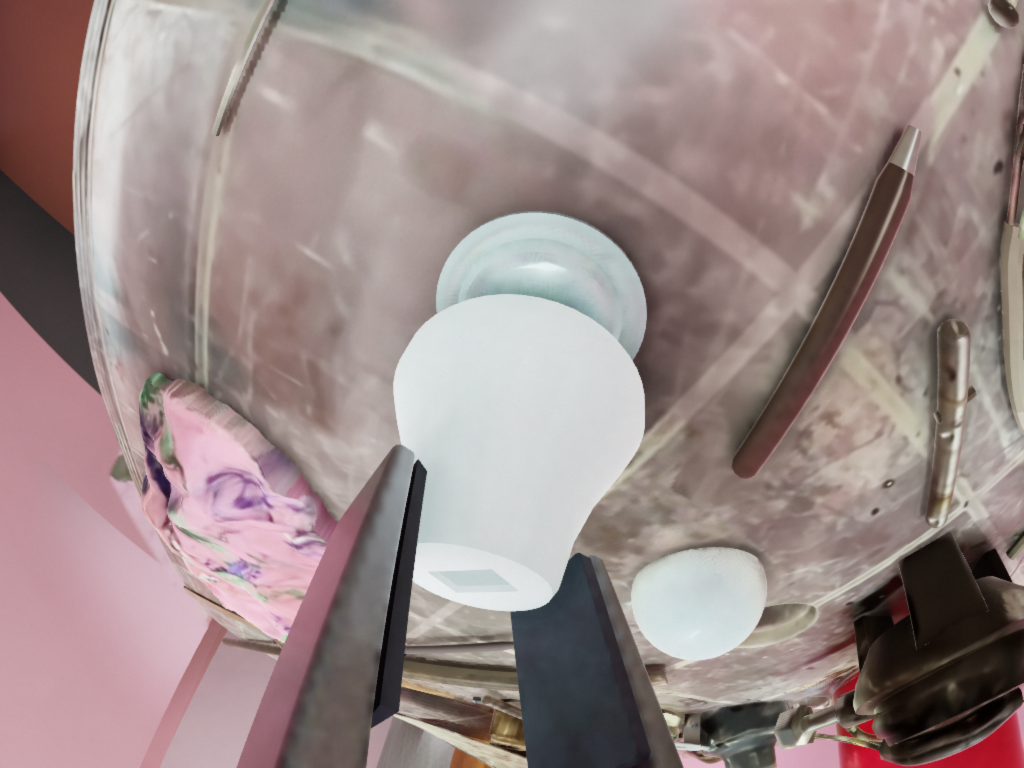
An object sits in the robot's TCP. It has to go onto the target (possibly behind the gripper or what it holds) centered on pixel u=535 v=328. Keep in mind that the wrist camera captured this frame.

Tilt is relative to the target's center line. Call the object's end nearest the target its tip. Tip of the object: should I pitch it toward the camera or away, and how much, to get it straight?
Away, 6°

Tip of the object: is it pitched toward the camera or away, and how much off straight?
Toward, 6°

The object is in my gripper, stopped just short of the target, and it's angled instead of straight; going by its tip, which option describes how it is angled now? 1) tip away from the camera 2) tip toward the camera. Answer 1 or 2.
2

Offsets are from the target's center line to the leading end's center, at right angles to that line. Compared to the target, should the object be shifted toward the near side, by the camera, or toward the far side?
Toward the near side, 16.4 mm.
